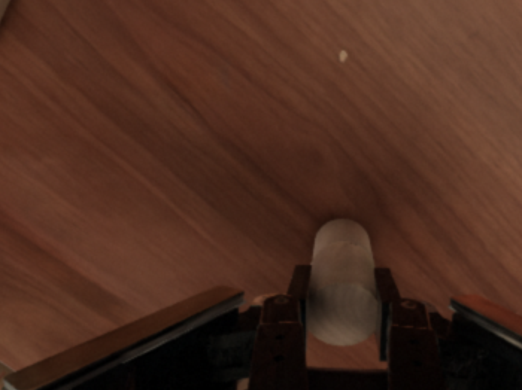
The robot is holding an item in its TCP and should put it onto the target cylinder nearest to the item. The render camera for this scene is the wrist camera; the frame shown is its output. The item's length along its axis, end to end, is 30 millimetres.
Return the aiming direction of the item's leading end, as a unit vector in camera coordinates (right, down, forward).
[0.03, -0.34, 0.94]
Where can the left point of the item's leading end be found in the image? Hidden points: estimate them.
[310, 271]
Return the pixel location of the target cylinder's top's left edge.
[311, 272]
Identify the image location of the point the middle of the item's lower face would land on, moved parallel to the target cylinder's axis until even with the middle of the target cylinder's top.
[342, 266]
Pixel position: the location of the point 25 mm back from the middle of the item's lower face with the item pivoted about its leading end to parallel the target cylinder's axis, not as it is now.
[343, 303]
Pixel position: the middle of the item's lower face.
[342, 270]
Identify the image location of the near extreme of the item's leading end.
[341, 241]
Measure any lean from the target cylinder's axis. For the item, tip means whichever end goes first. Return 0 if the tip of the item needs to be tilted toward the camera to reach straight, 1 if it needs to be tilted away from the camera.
1
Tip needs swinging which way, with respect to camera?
Away from the camera.
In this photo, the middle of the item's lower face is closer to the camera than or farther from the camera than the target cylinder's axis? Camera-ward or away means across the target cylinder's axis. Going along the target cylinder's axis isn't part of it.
Closer
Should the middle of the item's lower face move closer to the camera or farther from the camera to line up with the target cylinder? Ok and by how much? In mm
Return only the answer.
Farther, 2.6 mm
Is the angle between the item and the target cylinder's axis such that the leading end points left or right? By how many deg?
Right, 1 degree
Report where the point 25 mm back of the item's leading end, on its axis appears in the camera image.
[342, 306]
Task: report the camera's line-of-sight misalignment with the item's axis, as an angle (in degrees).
32 degrees
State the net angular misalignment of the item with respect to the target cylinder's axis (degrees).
4 degrees
